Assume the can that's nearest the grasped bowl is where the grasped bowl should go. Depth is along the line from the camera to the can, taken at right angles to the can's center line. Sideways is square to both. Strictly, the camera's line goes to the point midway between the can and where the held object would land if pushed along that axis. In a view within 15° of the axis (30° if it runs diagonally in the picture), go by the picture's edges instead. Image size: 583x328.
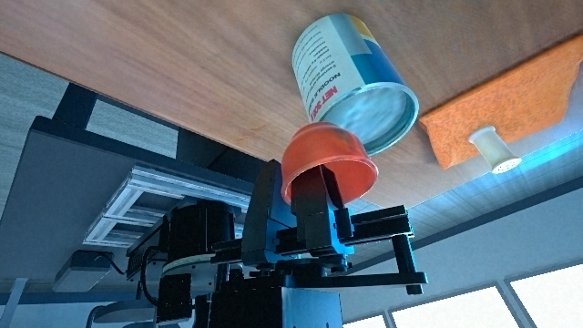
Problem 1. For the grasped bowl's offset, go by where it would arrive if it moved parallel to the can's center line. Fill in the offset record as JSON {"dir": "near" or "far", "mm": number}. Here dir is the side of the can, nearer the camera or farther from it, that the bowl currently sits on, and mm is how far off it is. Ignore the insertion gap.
{"dir": "near", "mm": 20}
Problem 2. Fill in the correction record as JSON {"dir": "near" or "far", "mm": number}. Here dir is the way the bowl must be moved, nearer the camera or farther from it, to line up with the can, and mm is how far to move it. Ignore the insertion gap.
{"dir": "far", "mm": 20}
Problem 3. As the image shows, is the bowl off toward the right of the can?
No
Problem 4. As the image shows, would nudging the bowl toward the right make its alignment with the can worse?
No
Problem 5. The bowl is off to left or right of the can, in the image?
Left
